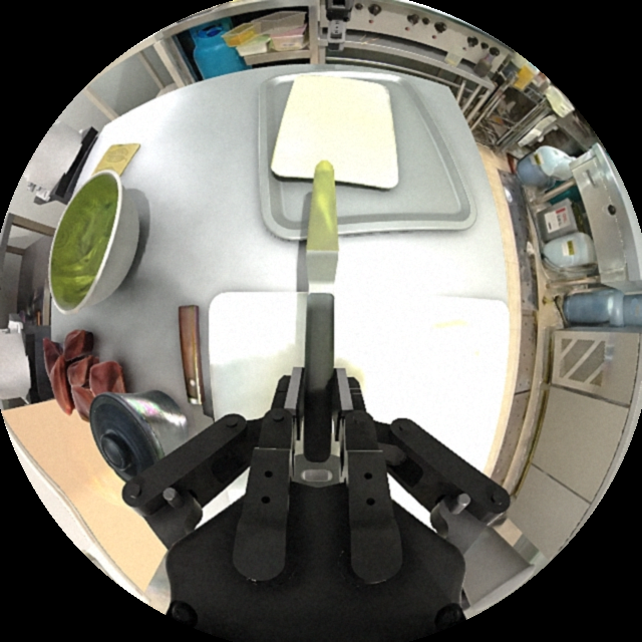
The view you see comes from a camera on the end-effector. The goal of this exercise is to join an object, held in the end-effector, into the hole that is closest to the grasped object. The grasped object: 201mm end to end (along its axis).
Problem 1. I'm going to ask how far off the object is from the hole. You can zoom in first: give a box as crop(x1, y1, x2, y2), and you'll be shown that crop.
crop(220, 350, 370, 500)
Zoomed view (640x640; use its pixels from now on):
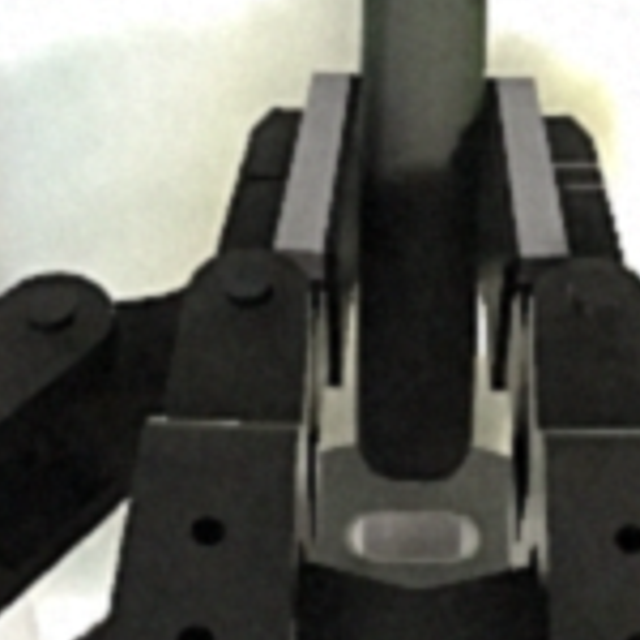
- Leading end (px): (413, 470)
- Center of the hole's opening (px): (411, 535)
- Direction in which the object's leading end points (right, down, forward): [-0.02, 1.00, 0.01]
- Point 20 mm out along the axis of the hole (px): (413, 436)
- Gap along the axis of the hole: 16.5 mm
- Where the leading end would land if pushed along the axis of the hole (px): (411, 551)
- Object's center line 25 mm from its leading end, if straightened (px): (416, 327)
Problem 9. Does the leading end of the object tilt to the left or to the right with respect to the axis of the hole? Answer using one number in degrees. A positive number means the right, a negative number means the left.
0
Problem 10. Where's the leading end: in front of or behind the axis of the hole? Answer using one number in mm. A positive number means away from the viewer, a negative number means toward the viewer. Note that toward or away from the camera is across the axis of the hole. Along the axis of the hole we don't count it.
-4.2
